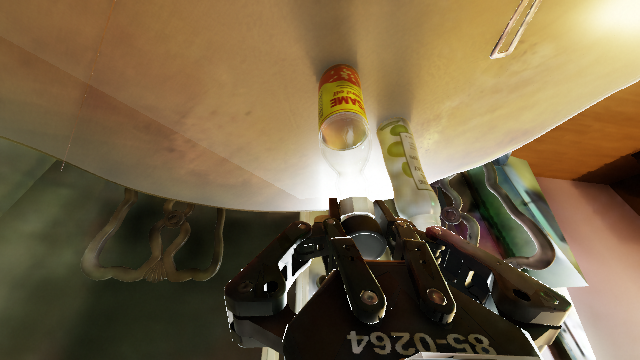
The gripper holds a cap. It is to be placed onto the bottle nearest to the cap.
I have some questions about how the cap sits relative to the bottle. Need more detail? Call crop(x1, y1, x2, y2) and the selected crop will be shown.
crop(310, 170, 410, 270)
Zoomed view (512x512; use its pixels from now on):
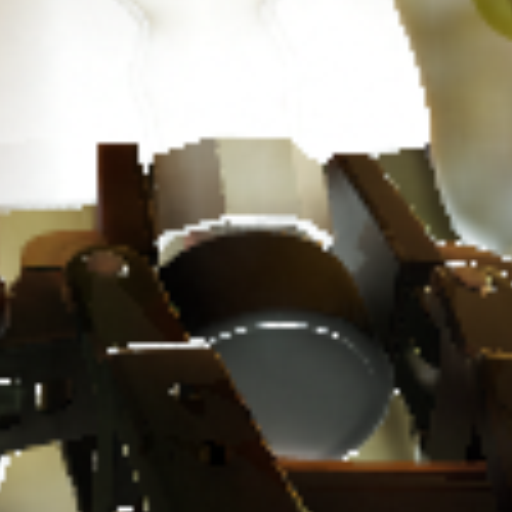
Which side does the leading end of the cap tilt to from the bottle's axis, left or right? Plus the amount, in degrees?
Left, 5.0°
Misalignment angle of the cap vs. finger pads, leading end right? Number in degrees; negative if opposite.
-1.0
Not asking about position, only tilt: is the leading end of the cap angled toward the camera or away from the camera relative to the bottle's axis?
Away
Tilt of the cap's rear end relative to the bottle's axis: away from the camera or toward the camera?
Toward
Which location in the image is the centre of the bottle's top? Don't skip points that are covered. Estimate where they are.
(238, 253)
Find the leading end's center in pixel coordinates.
(244, 316)
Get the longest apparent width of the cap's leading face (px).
229 px
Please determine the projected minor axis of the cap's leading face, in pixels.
166 px
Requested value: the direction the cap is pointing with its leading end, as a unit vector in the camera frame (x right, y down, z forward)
[-0.01, -0.49, 0.87]
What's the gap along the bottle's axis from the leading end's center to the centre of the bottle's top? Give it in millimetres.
10 mm
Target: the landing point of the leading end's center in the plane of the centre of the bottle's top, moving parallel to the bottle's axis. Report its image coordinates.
(236, 253)
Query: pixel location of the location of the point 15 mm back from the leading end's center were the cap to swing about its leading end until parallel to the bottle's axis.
(256, 418)
